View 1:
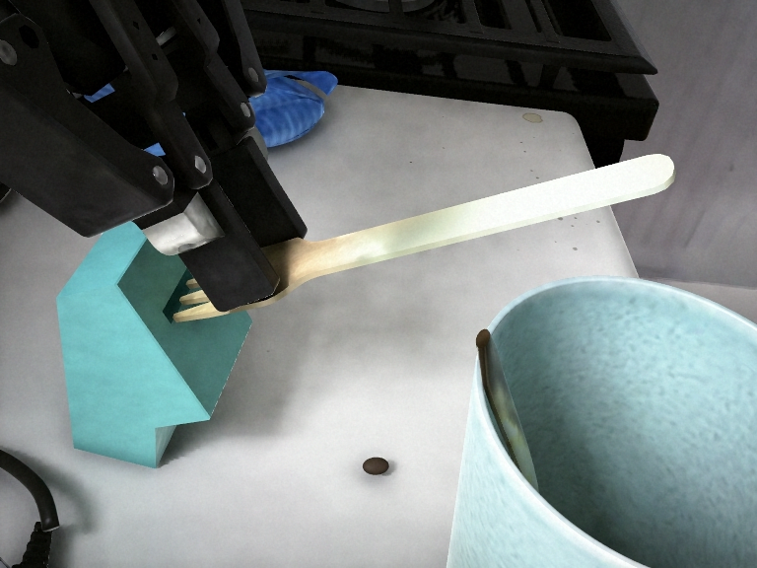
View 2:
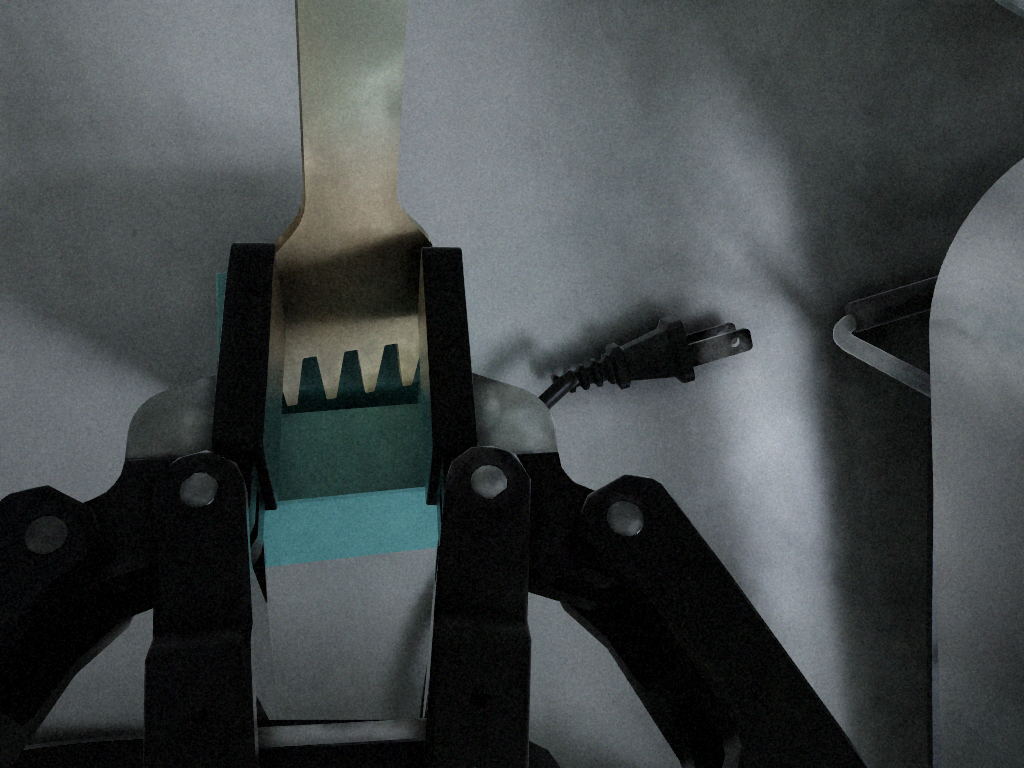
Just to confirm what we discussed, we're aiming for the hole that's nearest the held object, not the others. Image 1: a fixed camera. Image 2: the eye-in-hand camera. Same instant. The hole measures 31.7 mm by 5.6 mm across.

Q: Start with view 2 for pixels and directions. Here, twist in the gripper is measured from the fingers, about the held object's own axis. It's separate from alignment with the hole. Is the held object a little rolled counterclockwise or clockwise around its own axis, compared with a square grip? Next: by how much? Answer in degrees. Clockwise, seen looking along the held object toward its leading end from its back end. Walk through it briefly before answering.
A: Across its leading end, its midline runs from (285, 402) to (411, 380)
Square in the fingers, that would run from (284, 390) to (413, 391)
So it's rolled about 12° counterclockwise
Answer: 12° counterclockwise
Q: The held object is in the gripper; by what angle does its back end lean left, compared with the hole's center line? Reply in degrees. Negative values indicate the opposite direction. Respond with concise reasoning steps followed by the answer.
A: Leading end at (349, 391)
50 mm back along its center line: (350, 200)
If it were straight, that would be at (350, 192)
The difference has a component of 0.2 px left
At about 6.51 px/mm, that's 0.2 / 6.51 = 0.0 mm
Its back end leans asin(0.0 / 50) = 0° that way
Answer: 0
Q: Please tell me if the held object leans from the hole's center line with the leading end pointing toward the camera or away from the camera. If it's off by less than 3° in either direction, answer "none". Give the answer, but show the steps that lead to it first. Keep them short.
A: If it were straight, the held object would be seen about 38° from end-on
It's seen about 36° from end-on
Its back end leans 38 - 36 = 2° toward the camera, so its leading end points away from the camera
Answer: none
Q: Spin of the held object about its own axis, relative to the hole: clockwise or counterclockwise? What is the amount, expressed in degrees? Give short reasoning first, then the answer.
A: Across its leading end, its midline runs from (285, 402) to (411, 380)
Matched to the hole, that would run from (284, 396) to (412, 386)
So it's rolled about 7° counterclockwise
Answer: 7° counterclockwise
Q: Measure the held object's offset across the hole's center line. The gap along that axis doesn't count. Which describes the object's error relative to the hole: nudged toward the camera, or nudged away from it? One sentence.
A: It's nudged away from the camera.
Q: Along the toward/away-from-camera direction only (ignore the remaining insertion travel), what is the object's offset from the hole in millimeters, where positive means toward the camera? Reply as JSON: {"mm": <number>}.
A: {"mm": -1.6}
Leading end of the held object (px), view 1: (184, 292)
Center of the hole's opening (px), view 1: (184, 286)
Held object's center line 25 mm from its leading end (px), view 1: (247, 276)
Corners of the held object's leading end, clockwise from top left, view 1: (193, 264), (197, 268), (175, 322), (171, 318)
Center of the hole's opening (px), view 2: (341, 398)
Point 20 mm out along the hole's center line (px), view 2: (340, 329)
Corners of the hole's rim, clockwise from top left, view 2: (257, 393), (419, 381), (423, 403), (258, 416)
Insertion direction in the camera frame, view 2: [-0.14, 0.63, 0.77]
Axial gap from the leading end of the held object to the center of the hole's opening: 0.3 mm
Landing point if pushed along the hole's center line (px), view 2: (349, 392)
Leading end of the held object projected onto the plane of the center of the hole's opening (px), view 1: (184, 293)
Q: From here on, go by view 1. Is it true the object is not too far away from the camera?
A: Yes
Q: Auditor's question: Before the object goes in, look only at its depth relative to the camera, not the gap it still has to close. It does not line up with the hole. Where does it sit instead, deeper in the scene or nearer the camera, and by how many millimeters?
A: Nearer the camera, 0.7 mm
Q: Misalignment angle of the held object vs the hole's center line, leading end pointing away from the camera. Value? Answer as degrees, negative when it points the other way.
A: 1
